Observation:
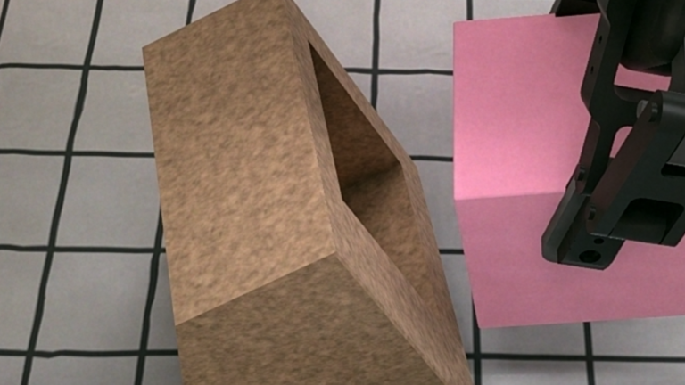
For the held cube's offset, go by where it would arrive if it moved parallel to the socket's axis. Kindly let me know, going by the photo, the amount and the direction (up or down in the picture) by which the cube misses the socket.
Down, 11.1 mm
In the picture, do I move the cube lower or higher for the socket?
Move it higher in the picture.
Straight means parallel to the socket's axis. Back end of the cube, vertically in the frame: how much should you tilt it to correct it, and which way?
21°, up
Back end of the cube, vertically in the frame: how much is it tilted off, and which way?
21°, down
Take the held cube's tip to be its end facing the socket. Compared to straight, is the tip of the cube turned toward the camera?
Yes
